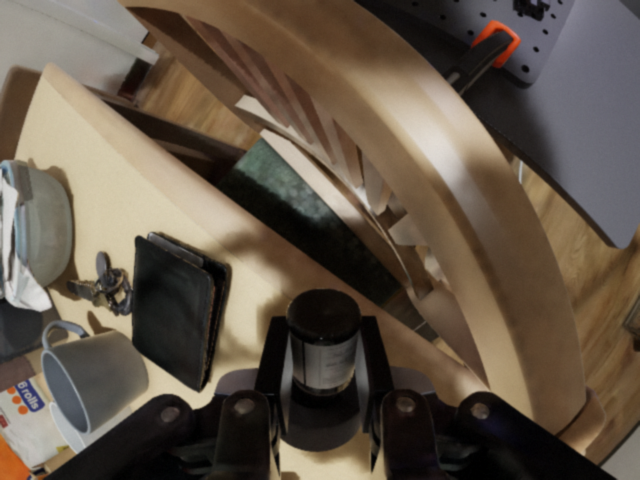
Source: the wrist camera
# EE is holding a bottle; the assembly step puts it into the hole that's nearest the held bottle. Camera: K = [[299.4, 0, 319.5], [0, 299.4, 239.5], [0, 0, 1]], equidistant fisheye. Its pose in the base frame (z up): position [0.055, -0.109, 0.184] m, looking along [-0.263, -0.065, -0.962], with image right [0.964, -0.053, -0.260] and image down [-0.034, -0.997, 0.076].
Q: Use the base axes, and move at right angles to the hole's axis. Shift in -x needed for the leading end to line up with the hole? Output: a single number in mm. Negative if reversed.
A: 3.0

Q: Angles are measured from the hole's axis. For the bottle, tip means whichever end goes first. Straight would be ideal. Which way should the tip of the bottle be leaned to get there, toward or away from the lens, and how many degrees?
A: Toward the lens, 4°

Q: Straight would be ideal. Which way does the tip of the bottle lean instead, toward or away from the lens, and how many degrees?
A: Away from the lens, 4°

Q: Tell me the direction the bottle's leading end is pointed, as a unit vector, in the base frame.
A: [-0.17, -0.90, -0.41]

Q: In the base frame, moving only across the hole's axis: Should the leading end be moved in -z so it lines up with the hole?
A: yes

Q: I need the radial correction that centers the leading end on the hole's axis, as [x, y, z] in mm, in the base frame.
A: [-3.0, 1.0, -1.4]

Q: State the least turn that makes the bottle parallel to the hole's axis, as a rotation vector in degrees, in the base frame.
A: [-4, 0, 1]

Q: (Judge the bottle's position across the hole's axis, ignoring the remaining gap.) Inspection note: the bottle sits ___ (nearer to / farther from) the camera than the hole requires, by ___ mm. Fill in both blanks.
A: Nearer to, 2.3 mm

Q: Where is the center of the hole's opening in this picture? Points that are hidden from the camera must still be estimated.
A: (316, 384)

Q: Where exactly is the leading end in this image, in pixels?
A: (321, 383)

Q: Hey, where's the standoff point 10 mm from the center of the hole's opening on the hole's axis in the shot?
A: (316, 370)

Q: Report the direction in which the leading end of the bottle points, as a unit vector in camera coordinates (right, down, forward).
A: [-0.01, 0.87, 0.49]

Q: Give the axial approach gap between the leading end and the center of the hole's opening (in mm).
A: 3.8 mm

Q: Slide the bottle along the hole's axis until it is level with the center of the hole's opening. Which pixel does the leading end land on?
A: (321, 388)
